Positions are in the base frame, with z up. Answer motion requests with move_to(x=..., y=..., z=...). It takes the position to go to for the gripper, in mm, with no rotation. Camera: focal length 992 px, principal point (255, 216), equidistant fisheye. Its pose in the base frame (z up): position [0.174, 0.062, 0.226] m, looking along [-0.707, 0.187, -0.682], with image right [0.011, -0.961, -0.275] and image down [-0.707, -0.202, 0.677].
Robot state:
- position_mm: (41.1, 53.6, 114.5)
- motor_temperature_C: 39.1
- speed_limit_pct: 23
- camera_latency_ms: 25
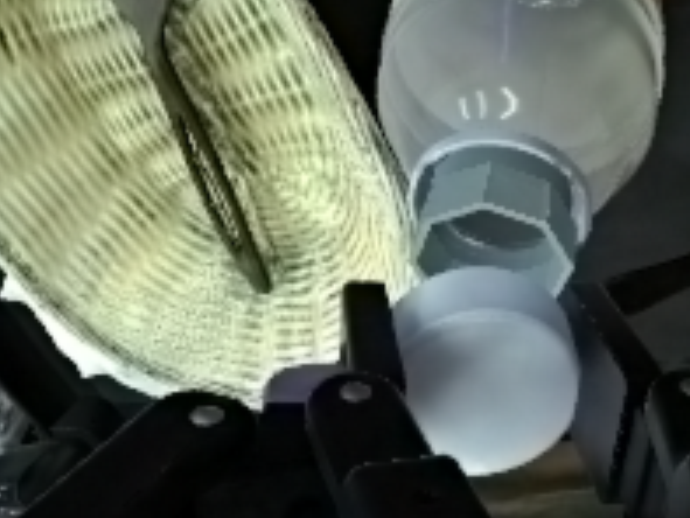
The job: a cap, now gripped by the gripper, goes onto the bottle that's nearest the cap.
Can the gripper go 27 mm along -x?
move_to(x=14.1, y=53.6, z=114.5)
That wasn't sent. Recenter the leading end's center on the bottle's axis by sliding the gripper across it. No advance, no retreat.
move_to(x=51.9, y=53.9, z=114.5)
